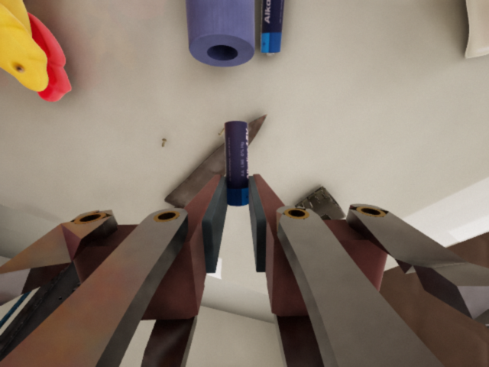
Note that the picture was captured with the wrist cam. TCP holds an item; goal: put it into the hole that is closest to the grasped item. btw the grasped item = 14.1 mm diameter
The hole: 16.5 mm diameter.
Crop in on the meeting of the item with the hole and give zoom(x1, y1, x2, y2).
zoom(110, 40, 320, 250)
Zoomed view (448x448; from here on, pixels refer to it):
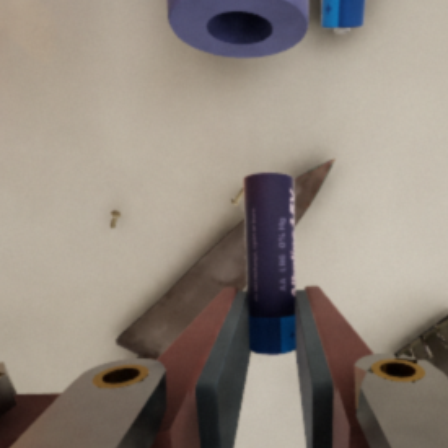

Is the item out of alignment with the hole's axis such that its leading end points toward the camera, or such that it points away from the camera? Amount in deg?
Away, 5°

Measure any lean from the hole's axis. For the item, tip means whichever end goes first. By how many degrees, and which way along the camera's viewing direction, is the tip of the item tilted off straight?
5° away from the camera

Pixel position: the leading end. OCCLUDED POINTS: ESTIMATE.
(268,177)

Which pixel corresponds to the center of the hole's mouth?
(239,29)

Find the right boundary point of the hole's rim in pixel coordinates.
(272,29)

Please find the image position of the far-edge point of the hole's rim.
(241,44)

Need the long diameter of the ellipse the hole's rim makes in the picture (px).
66 px

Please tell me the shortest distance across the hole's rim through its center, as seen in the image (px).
33 px

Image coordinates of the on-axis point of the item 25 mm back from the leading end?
(270,268)

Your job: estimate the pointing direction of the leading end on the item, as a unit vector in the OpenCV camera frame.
[-0.02, -0.99, -0.13]

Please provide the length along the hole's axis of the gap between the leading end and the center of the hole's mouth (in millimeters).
35 mm

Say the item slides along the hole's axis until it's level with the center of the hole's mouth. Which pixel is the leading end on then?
(264,32)

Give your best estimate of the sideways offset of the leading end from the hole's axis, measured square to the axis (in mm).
6 mm
